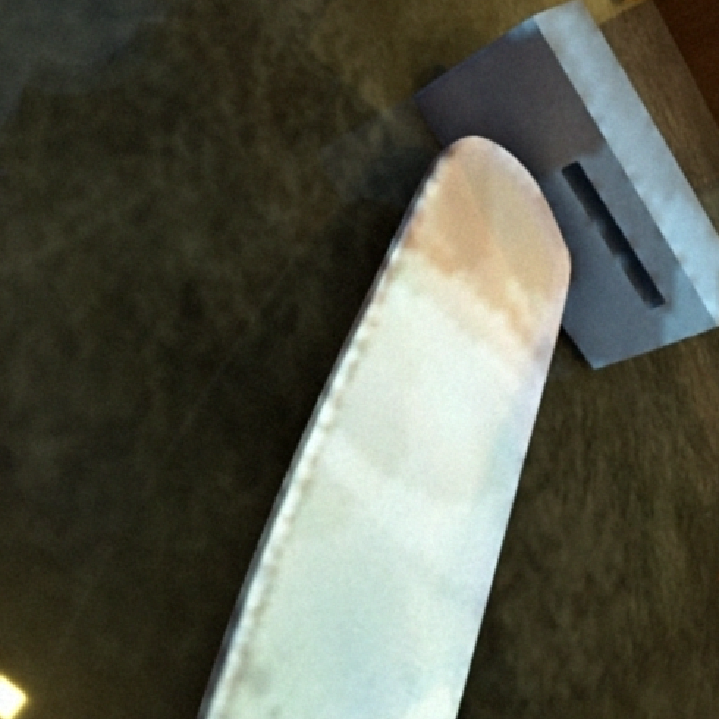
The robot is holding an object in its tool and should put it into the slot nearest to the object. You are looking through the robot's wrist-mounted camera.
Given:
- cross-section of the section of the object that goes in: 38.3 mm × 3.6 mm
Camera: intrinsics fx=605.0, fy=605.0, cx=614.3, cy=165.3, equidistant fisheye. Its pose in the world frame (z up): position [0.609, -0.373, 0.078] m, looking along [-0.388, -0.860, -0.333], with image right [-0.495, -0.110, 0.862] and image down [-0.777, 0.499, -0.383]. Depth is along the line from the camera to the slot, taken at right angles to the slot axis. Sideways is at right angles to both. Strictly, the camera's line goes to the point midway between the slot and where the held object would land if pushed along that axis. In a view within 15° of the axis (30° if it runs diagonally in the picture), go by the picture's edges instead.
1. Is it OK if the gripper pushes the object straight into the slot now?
Not yet. Tilt the object's rear end 9.2° to the left, pivoting on its leading end. Move the object 23.5 mm to the right and 2.4 mm away from the viewer. Then push it straight in.
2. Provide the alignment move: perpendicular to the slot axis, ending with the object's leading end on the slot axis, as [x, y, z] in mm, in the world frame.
[-21.0, 3.7, 10.3]
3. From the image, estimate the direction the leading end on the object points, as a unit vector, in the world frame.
[-0.02, -1.00, -0.06]
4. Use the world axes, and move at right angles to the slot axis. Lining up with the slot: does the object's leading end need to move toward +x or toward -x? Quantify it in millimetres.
21.0 mm -x
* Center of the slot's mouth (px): (615, 239)
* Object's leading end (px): (526, 179)
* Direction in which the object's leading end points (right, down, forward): [0.07, -0.46, 0.89]
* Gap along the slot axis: 2.2 mm
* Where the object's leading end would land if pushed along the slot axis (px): (529, 175)
